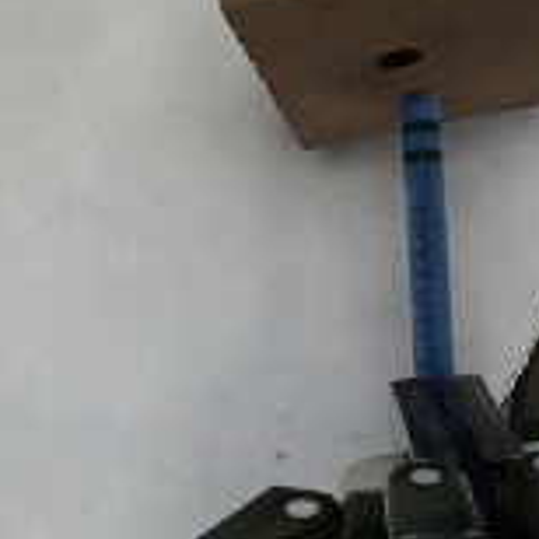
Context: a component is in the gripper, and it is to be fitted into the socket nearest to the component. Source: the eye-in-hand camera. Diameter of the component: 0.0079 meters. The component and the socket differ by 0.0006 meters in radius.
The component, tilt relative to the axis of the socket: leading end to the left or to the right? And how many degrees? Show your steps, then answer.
Leading end at [418, 94]
50 mm back along its center line: [433, 349]
If it were straight, that would be at [468, 344]
The difference has a component of 35.9 px to the left
At about 5.28 px/mm, that's 35.9 / 5.28 = 6.8 mm
Its tail end leans asin(6.8 / 50) = 8° that way, so its leading end points to the right
=> Right, 8 deg
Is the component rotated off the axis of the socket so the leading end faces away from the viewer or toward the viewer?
Toward
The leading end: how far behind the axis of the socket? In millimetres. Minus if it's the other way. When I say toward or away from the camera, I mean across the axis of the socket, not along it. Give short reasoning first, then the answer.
Leading end at [418, 94], socket at [399, 59]
Gap along the axis ≈ 5.0 mm
Pushed straight in, it lands at [413, 71]
Its miss has a component of 14.7 px away from the viewer
Scale that way ≈ 1.88 px/mm
Offset = 14.7 / 1.88 = 7.8 mm
=> 7.8
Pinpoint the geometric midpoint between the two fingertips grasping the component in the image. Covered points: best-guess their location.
[432, 425]
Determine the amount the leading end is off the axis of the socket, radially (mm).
8.1 mm
